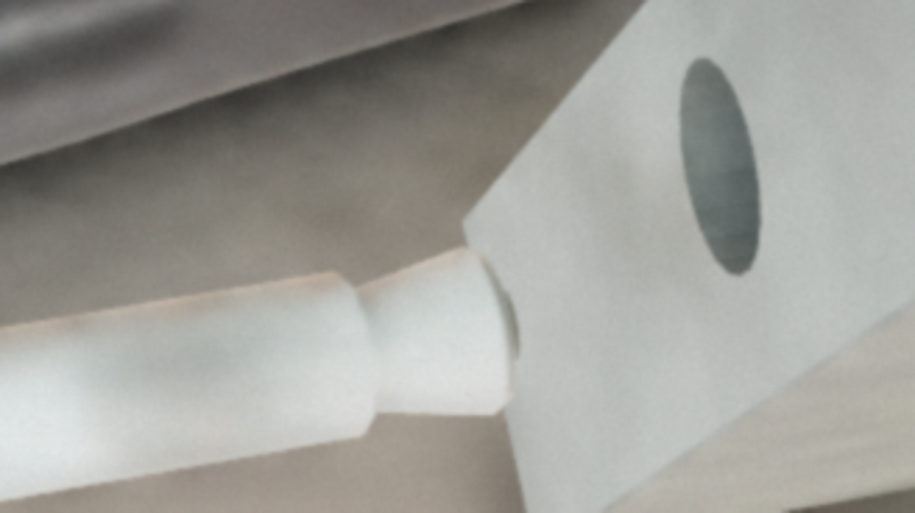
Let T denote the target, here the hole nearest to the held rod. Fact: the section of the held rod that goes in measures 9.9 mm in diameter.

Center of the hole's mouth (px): (718, 166)
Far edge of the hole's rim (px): (684, 174)
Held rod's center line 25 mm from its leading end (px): (96, 397)
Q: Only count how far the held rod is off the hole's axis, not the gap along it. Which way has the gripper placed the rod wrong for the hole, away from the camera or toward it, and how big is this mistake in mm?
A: Toward the camera, 5 mm.
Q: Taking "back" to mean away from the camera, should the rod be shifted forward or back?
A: back
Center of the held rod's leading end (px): (508, 325)
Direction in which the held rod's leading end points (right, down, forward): [0.97, -0.13, 0.21]
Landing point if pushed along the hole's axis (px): (765, 281)
